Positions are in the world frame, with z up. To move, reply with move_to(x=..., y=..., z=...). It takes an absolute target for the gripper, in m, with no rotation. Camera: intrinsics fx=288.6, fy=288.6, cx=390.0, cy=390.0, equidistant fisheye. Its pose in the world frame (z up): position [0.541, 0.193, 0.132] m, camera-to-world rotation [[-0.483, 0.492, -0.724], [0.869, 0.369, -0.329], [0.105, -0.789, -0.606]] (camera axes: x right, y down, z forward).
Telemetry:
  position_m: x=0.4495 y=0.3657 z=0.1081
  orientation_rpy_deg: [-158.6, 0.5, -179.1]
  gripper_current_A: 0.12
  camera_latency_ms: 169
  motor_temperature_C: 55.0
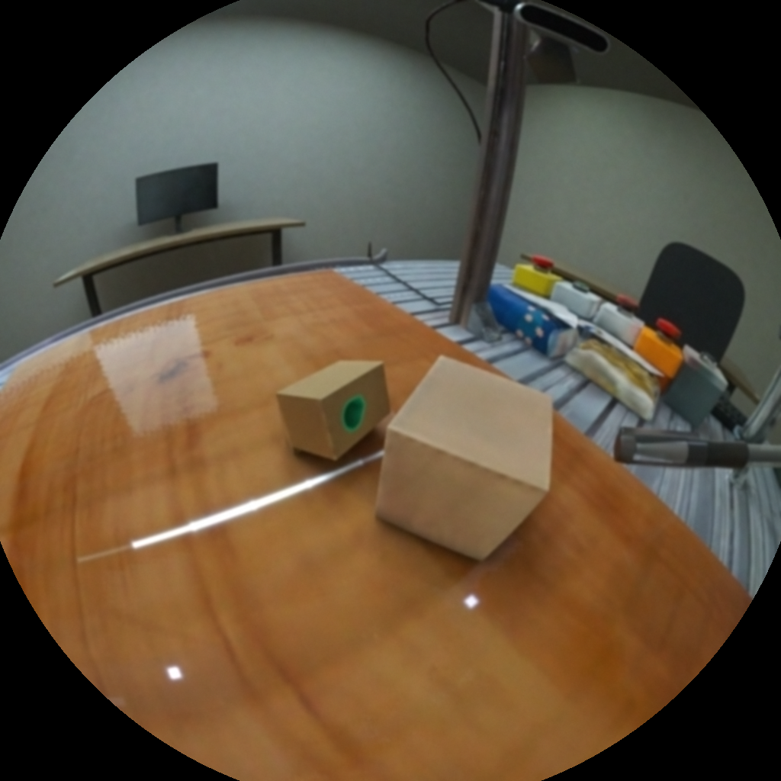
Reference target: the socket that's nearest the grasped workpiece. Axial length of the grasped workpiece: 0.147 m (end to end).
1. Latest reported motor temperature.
55.0 C

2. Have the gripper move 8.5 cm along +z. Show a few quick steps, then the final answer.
Now at x=0.4495 y=0.3657 z=0.1081
Move by x=0.0000 y=0.0000 z=0.0850
x: 0.4495 + 0.0000 = 0.4495
y: 0.3657 + 0.0000 = 0.3657
z: 0.1081 + 0.0850 = 0.1931
Answer: move_to(x=0.4495, y=0.3657, z=0.1931)

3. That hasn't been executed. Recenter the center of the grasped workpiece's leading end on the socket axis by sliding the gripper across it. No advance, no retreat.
move_to(x=0.4496, y=0.3657, z=0.1082)
